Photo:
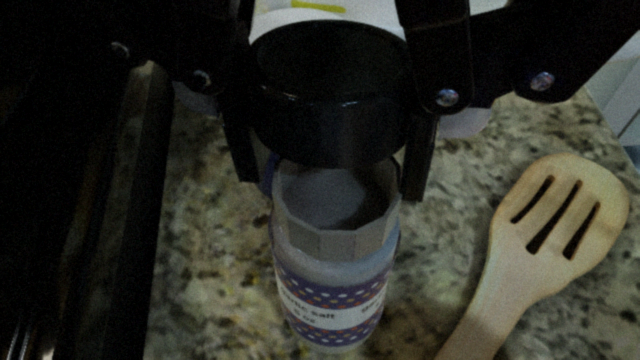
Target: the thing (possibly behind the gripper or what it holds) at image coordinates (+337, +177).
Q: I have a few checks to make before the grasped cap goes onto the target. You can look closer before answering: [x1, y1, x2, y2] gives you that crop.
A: [140, 0, 470, 330]
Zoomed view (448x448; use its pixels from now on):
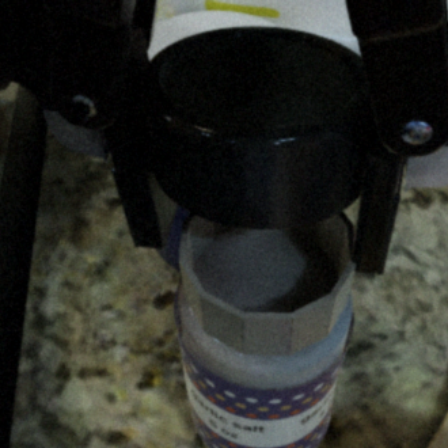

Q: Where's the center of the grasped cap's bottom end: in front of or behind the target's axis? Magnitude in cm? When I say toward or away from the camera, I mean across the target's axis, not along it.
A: 0.99 cm behind

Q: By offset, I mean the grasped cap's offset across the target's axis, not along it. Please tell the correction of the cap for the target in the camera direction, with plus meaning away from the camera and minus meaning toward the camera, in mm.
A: -9.9 mm

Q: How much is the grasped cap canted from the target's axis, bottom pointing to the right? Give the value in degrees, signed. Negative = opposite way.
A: 1.4

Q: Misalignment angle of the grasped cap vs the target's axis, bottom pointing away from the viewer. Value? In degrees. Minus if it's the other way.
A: -12.5

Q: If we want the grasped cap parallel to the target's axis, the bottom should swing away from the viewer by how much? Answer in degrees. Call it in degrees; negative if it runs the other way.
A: 12.5

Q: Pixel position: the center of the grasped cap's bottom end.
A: (261, 164)

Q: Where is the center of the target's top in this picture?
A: (268, 241)

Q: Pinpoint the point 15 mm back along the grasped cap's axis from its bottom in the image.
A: (261, 101)

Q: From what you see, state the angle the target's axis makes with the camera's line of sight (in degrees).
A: 35.6

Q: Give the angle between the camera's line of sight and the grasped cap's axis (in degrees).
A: 55.1

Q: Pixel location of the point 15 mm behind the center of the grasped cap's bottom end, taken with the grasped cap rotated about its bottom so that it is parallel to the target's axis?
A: (262, 111)

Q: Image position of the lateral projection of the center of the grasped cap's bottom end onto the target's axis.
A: (269, 201)

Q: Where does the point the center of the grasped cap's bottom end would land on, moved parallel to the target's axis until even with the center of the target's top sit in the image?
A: (260, 206)

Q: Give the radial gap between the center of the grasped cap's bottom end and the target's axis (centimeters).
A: 1.00
